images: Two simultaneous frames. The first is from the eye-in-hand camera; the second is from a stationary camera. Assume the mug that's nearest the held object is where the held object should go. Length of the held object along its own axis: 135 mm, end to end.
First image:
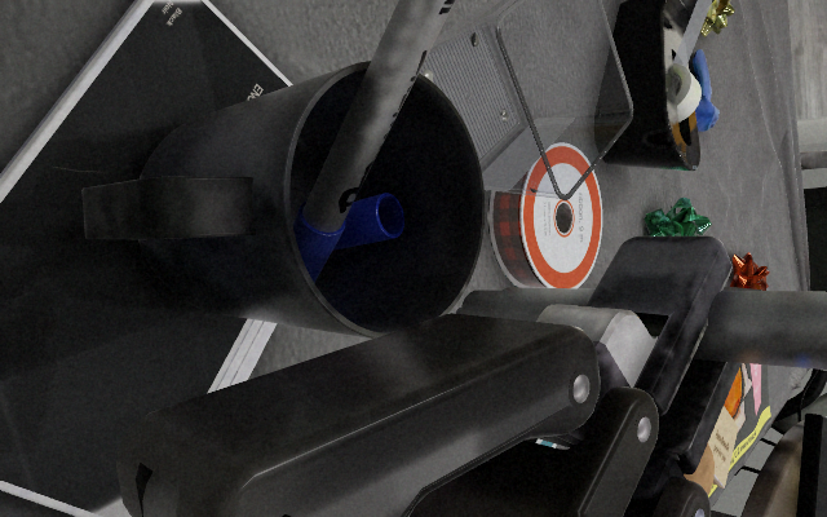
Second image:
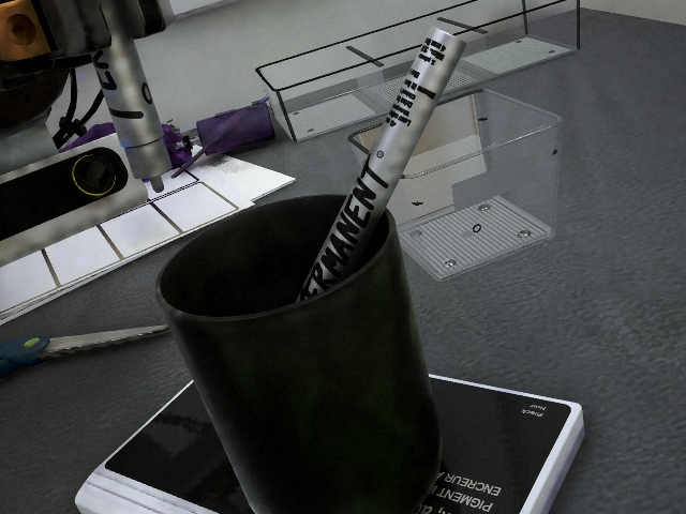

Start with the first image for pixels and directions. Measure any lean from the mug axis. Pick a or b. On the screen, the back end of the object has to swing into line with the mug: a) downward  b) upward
a

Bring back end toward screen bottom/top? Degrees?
Toward screen bottom, 2°

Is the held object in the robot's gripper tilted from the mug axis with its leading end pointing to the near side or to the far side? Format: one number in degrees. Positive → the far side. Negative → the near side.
+4

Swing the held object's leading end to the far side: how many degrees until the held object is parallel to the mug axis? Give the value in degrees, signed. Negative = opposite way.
-4

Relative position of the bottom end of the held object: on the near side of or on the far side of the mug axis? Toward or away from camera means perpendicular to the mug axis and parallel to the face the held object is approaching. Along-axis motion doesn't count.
near side

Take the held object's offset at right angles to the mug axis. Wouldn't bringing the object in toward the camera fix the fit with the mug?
No

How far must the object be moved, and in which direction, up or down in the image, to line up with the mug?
31.5 mm up

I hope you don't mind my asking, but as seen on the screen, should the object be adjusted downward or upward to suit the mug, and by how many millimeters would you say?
Upward, 31.5 mm
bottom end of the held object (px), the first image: (457, 313)
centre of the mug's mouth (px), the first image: (399, 201)
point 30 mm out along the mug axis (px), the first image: (478, 195)
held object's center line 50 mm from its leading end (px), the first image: (627, 321)
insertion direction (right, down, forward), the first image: [-0.71, 0.00, 0.70]
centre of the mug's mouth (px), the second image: (274, 249)
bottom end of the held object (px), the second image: (160, 192)
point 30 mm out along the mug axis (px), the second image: (247, 166)
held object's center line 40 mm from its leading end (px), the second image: (119, 71)
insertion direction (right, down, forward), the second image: [0.24, 0.86, 0.45]
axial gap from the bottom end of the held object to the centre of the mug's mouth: 2.67 cm
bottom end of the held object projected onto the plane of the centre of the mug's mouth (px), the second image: (187, 262)
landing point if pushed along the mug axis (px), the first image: (388, 308)
